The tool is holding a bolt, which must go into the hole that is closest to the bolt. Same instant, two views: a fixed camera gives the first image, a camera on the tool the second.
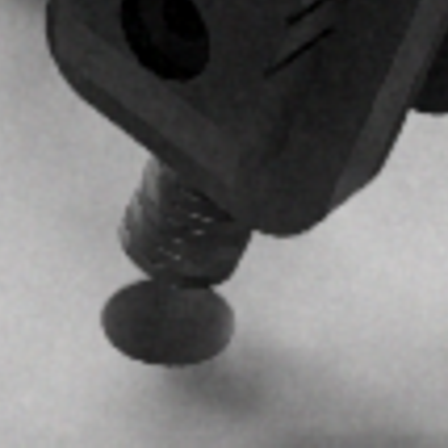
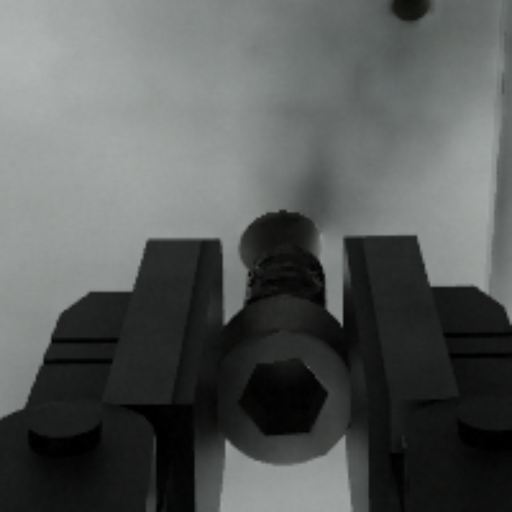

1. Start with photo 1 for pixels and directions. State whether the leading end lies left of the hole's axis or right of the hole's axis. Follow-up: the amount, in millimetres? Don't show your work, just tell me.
0.3 mm right
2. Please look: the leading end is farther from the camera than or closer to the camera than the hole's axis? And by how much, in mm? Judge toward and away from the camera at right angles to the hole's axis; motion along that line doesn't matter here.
0.2 mm closer
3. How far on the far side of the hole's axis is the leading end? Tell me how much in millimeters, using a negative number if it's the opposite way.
-0.2
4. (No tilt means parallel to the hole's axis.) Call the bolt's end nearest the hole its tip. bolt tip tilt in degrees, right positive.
-16.2
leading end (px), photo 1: [178, 246]
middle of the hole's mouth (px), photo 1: [169, 320]
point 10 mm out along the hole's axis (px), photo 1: [175, 202]
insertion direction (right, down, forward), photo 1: [-0.04, 0.86, 0.51]
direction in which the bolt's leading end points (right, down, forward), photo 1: [-0.31, 0.77, 0.56]
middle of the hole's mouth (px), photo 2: [281, 247]
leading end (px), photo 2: [286, 281]
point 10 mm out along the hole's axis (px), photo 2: [289, 304]
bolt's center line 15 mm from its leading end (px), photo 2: [284, 338]
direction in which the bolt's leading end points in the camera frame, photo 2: [0.01, -0.13, 0.99]
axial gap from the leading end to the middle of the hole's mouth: 6.5 mm
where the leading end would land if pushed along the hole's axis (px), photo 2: [280, 244]
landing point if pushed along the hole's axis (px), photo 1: [174, 322]
